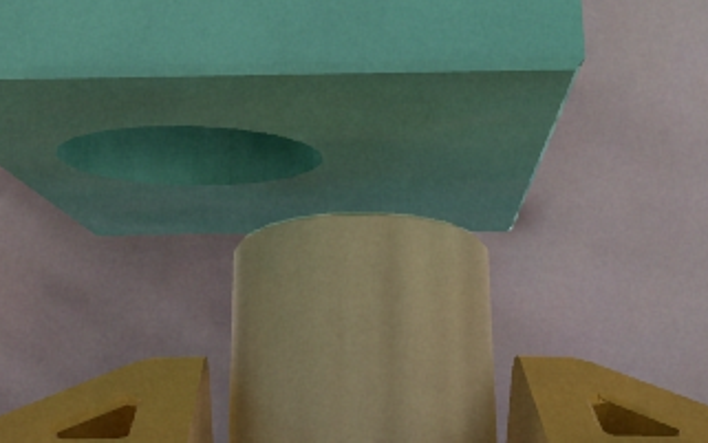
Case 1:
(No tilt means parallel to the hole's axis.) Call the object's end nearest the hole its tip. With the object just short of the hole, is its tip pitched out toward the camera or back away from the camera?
Back away from the camera
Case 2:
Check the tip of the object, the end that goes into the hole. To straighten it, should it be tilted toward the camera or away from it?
Toward the camera
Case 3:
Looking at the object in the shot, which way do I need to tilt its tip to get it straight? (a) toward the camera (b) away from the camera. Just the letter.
a
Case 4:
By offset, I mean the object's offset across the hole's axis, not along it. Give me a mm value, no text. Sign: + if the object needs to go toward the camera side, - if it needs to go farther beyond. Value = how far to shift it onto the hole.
1.7
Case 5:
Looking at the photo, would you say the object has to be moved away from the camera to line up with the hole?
No
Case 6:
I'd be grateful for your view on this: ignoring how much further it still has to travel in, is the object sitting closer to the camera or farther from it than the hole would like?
farther
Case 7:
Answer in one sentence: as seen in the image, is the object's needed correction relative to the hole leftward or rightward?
Its needed correction is leftward.
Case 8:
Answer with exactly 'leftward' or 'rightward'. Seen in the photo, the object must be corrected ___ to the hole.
leftward
